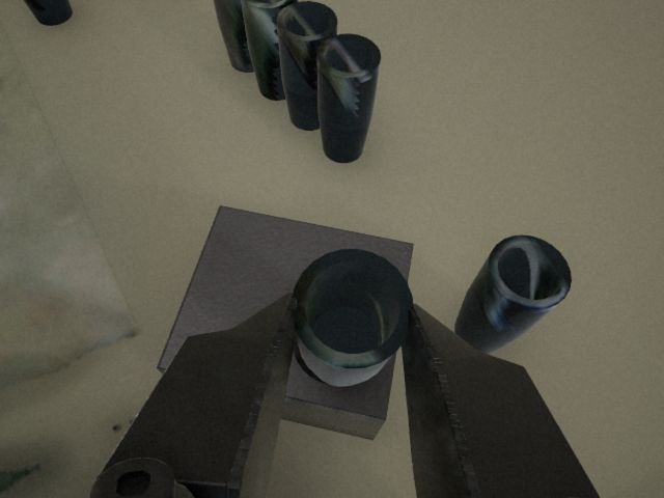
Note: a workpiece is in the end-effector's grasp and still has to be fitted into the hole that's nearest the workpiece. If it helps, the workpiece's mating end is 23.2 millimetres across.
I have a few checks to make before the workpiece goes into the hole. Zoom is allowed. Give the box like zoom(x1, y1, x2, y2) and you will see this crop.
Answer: zoom(240, 190, 530, 480)
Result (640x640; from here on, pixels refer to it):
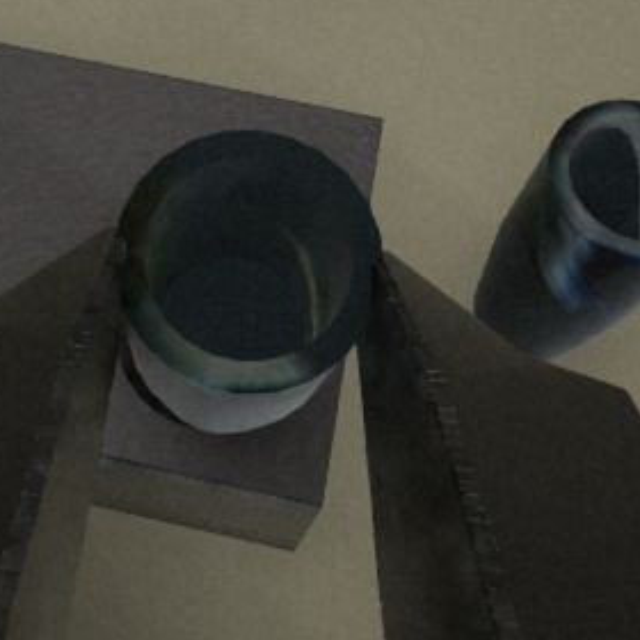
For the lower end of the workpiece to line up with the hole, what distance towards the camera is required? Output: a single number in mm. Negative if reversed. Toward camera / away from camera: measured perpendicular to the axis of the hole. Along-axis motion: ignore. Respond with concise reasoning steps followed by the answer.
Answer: Leading end at (223, 359), hole at (209, 335)
Gap along the axis ≈ 1.3 mm
Pushed straight in, it lands at (222, 362)
Its miss has a component of 25.6 px towards the camera
Scale that way ≈ 7.31 px/mm
Offset = 25.6 / 7.31 = 3.5 mm
Final answer: -3.5
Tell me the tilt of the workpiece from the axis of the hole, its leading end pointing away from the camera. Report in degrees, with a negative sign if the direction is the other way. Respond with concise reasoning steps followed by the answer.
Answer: If it were straight, the workpiece would be seen about 17° from end-on
It's seen about 10° from end-on
Its rear end leans 17 - 10 = 7° towards the camera, so its leading end points away from the camera
Final answer: 7
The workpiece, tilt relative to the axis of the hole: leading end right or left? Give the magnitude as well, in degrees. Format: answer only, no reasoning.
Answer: 1° left
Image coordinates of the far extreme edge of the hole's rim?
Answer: (219, 249)
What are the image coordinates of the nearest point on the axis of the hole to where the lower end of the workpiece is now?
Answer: (210, 332)
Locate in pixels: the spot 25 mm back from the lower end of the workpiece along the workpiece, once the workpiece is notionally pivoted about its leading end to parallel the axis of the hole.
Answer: (231, 292)
